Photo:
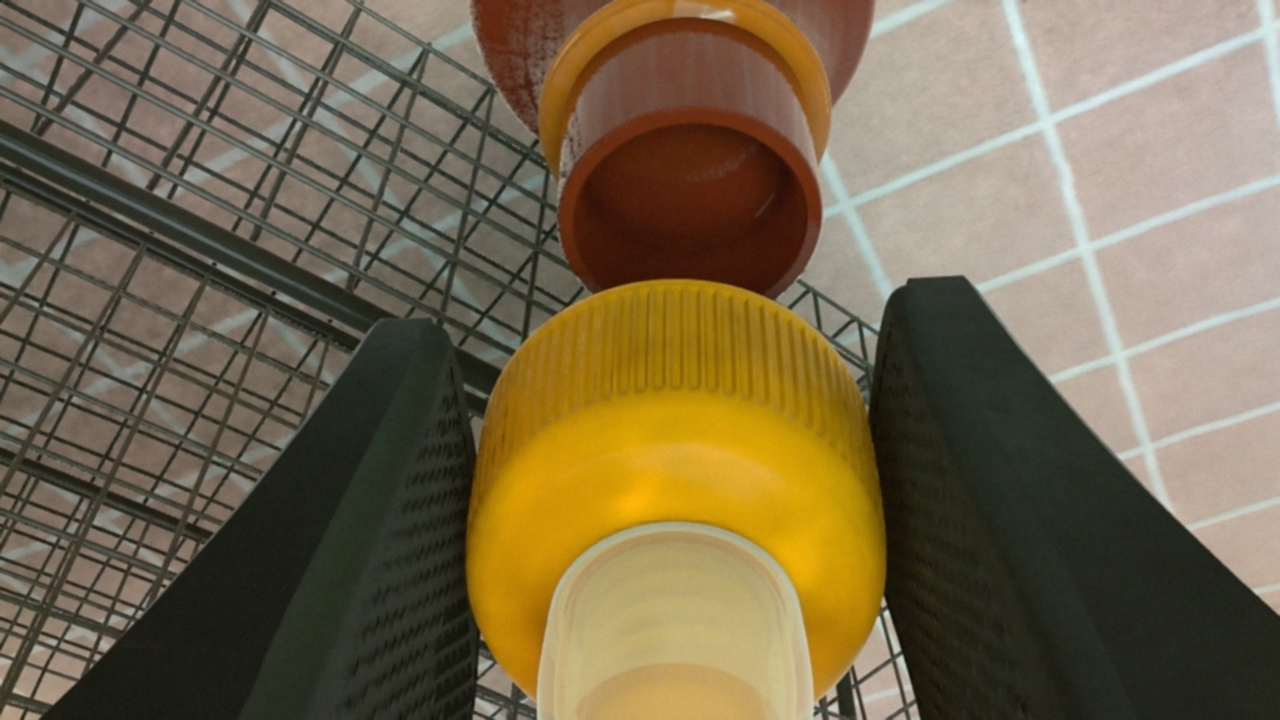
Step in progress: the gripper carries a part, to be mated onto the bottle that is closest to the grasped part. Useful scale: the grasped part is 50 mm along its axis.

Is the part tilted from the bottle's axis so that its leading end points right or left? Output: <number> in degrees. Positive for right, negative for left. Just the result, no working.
0
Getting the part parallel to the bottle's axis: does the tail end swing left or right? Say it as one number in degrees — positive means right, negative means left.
0
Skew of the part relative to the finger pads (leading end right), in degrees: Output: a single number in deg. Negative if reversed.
0
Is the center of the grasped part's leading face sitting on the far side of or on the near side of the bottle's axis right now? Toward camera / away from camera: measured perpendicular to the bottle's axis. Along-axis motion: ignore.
far side
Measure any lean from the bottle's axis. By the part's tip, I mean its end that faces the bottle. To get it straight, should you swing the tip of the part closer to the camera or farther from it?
closer
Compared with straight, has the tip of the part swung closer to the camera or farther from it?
farther
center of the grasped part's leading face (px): (675, 453)
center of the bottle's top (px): (690, 227)
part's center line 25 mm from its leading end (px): (678, 657)
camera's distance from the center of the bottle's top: 10.4 cm
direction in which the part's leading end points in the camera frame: [0.02, -0.45, 0.89]
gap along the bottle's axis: 19 mm
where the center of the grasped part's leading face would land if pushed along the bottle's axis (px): (669, 311)
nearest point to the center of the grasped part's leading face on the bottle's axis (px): (700, 365)
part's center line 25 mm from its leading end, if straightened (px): (686, 719)
